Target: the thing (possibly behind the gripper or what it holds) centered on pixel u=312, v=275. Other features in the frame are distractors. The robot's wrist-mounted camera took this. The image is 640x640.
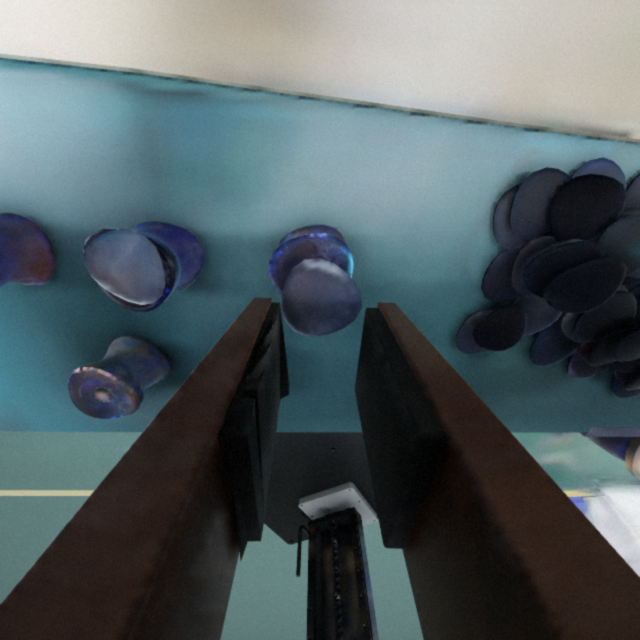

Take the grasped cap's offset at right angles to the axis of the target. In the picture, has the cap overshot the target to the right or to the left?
It has overshot to the right.

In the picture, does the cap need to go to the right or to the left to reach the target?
It needs to go to the left.

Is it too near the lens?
No
